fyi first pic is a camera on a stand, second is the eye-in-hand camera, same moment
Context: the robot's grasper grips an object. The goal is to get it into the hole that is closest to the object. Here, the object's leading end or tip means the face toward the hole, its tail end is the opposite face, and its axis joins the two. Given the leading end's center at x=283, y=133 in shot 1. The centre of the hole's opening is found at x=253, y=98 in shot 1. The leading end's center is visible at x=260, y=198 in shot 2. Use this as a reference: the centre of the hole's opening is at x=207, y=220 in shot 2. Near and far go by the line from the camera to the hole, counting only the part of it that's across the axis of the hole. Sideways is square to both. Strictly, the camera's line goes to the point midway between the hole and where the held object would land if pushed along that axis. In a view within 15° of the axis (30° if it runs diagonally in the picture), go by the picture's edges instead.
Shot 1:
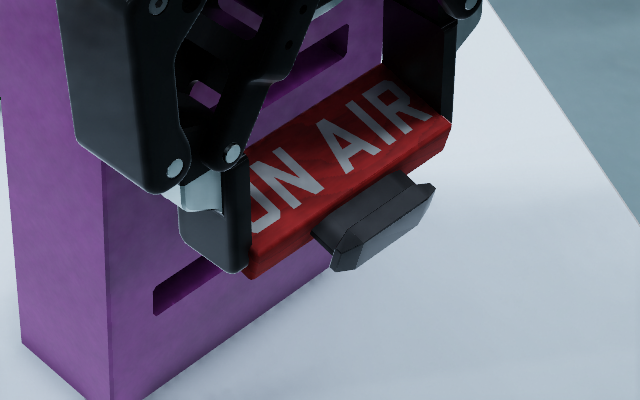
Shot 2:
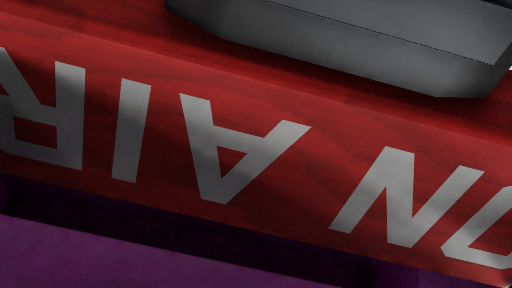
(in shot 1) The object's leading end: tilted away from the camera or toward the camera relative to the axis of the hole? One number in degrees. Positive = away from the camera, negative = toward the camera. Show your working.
If it were straight, the object would be seen about 60° from end-on
It's seen about 68° from end-on
Its tail end leans 68 - 60 = 8° away from the camera, so its leading end points toward the camera
So: -8

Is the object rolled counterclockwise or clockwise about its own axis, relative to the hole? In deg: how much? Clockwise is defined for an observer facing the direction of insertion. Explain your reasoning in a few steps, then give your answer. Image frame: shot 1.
Across its leading end, its midline runs from x=181, y=199 to x=378, y=72
Matched to the hole, that would run from x=180, y=199 to x=379, y=72
So it's rolled about 0°
So: 0°

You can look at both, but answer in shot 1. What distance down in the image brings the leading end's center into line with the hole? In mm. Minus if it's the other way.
-2.9

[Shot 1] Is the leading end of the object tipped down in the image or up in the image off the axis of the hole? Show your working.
Leading end at x=283, y=133
30 mm back along its center line: x=361, y=206
If it were straight, that would be at x=364, y=192
The difference has a component of 13.6 px down in the image
At about 3.83 px/mm, that's 13.6 / 3.83 = 3.6 mm
Its tail end leans asin(3.6 / 30) = 7° that way, so its leading end points up in the image
So: Up

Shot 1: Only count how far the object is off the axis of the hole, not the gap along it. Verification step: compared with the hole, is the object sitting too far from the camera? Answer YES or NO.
NO

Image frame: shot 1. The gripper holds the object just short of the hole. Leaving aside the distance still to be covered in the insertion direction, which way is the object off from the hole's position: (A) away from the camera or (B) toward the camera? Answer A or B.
B
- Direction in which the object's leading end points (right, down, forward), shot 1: [-0.68, -0.65, 0.33]
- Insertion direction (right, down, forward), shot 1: [-0.71, -0.52, 0.47]
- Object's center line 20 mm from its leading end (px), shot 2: x=306, y=101
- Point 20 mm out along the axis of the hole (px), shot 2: x=230, y=168
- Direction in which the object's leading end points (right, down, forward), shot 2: [-0.25, 0.61, 0.75]
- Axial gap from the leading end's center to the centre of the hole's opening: 17.0 mm
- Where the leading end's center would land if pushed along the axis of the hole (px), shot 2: x=236, y=237
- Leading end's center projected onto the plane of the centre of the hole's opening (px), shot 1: x=239, y=101
